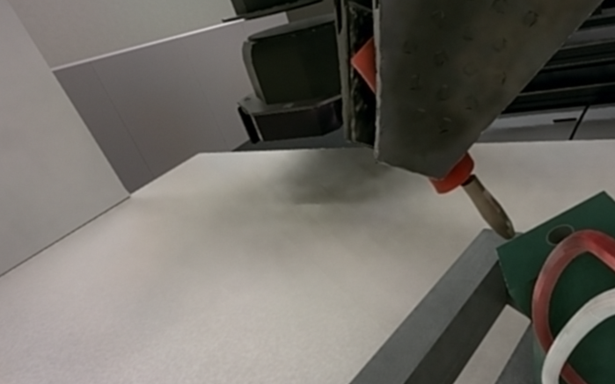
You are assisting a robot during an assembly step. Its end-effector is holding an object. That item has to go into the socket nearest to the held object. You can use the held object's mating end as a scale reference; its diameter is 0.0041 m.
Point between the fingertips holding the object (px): [411, 121]
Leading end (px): [509, 235]
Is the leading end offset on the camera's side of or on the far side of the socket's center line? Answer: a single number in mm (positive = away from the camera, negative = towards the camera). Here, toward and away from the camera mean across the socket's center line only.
-2.2
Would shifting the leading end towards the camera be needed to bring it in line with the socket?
No
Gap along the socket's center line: 7.3 mm
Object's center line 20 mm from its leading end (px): [453, 156]
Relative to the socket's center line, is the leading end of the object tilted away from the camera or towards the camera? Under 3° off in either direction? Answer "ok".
ok
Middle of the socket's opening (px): [559, 234]
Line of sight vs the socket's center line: 52°
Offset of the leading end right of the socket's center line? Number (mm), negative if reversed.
-7.9
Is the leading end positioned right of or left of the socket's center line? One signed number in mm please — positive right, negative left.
-7.9
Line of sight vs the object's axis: 55°
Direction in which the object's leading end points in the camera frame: [0.59, 0.76, 0.27]
